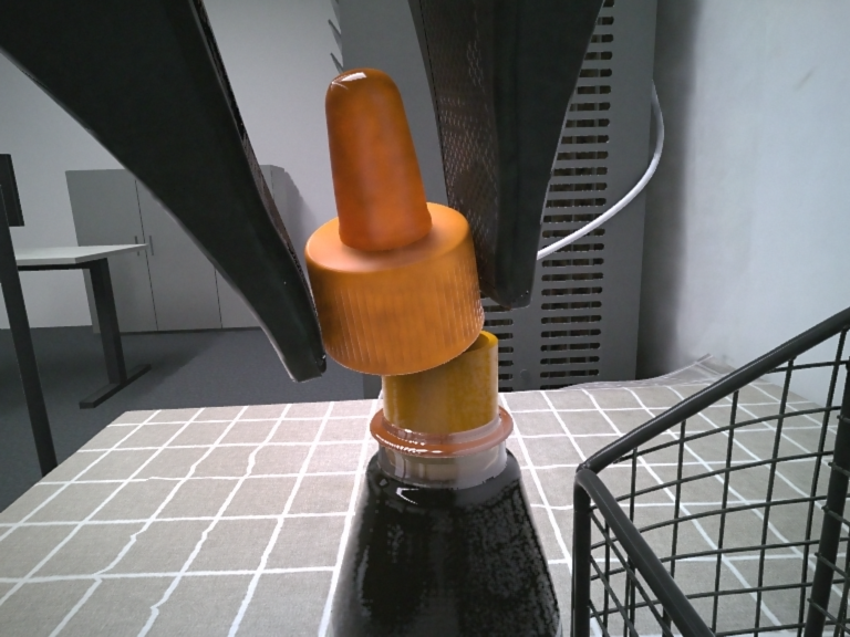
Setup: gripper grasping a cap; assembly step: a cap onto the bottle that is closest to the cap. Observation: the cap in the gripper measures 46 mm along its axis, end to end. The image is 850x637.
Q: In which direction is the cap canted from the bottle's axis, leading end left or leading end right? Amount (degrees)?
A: Right, 5°
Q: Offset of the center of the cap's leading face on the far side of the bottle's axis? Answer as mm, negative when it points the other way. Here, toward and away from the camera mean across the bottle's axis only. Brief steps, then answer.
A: Leading end at x=402, y=324, bottle at x=438, y=340
Gap along the axis ≈ 5.8 mm
Pushed straight on, it lands at x=404, y=352
Its miss has a component of 10.6 px closer to the camera
Scale that way ≈ 1.33 px/mm
Offset = 10.6 / 1.33 = 8.0 mm
=> -8.0
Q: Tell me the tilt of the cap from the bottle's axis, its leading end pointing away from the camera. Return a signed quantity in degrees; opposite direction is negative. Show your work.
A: If it were straight, the cap would be seen about 77° from end-on
It's seen about 56° from end-on
Its back end leans 77 - 56 = 21° closer to the camera, so its leading end points farther from the camera
=> 21
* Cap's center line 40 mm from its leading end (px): x=366, y=112
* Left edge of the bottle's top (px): x=379, y=342
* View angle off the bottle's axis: 75°
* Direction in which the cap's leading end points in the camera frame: [0.12, 0.82, 0.56]
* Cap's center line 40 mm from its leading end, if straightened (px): x=393, y=107
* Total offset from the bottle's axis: 10.8 mm
